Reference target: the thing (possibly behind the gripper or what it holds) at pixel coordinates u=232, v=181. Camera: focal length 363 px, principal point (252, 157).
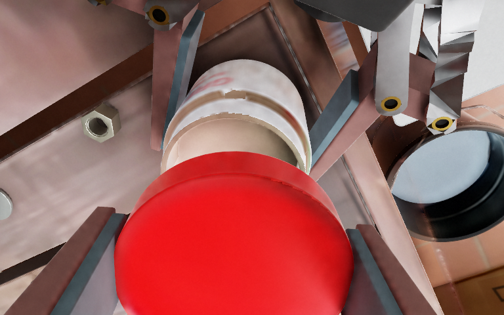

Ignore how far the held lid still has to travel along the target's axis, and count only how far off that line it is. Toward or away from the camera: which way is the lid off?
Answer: Toward the camera
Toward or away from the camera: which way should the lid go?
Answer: Away from the camera
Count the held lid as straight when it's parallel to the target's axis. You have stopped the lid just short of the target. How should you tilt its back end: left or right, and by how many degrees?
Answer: Left, 3.4°
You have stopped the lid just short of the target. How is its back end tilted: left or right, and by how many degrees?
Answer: Right, 3.4°
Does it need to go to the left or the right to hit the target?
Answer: left
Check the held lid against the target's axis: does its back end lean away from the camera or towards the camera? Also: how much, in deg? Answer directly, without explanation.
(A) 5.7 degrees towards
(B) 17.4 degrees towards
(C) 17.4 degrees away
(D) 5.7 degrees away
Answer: A
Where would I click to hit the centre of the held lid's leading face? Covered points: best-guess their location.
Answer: (235, 248)
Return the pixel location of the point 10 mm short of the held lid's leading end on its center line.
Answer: (234, 274)
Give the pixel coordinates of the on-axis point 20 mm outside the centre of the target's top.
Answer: (226, 217)
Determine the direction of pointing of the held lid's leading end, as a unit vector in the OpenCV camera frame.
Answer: [-0.02, -0.41, 0.91]
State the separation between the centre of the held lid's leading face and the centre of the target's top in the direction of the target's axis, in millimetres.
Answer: 34.2
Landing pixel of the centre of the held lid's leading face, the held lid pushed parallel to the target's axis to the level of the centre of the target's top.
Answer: (244, 178)
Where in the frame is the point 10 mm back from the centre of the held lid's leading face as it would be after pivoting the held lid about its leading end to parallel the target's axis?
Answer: (231, 277)
